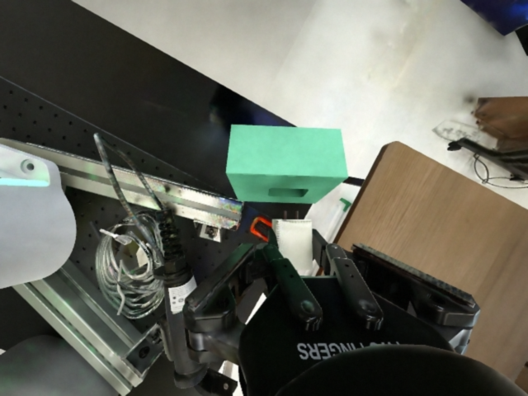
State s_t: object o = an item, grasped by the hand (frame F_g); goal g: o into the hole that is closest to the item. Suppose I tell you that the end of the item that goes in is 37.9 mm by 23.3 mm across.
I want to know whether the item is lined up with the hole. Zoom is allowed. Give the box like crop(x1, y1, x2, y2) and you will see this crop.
crop(240, 160, 350, 270)
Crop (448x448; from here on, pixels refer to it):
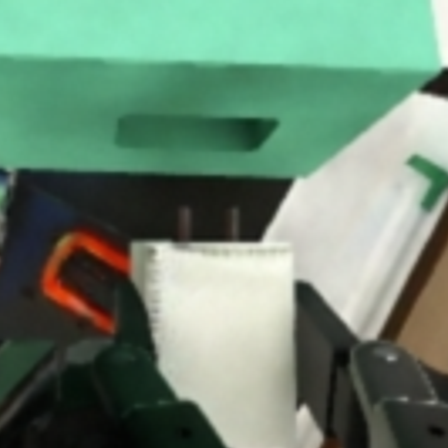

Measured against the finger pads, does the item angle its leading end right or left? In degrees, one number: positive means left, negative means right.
-0.4
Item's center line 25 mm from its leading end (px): (209, 306)
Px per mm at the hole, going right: 3.7
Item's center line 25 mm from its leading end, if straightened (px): (210, 306)

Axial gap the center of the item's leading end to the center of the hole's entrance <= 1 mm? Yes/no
No

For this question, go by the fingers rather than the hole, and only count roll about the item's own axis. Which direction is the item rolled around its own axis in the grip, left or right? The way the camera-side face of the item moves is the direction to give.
Right
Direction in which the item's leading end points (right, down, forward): [0.01, -0.99, 0.13]

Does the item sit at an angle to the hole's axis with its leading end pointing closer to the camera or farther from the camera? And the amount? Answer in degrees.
10.6° closer

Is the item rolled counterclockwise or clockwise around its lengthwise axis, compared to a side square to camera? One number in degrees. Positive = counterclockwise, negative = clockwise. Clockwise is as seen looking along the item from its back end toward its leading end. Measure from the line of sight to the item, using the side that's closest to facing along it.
-17.8
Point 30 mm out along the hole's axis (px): (194, 243)
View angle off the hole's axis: 70.1°
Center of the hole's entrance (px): (192, 134)
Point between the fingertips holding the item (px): (205, 313)

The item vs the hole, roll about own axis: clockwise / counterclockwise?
Clockwise

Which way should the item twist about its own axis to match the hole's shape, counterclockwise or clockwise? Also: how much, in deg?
6.6° counterclockwise
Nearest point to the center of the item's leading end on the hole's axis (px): (194, 209)
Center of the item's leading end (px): (208, 207)

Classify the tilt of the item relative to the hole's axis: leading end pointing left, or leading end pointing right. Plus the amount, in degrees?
0.7° right

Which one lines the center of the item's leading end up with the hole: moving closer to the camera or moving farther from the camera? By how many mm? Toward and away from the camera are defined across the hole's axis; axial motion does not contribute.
Can't tell exactly from this view: somewhere between 0 mm and 12 mm farther. A closer look or another angle would help.
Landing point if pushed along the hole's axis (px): (206, 131)
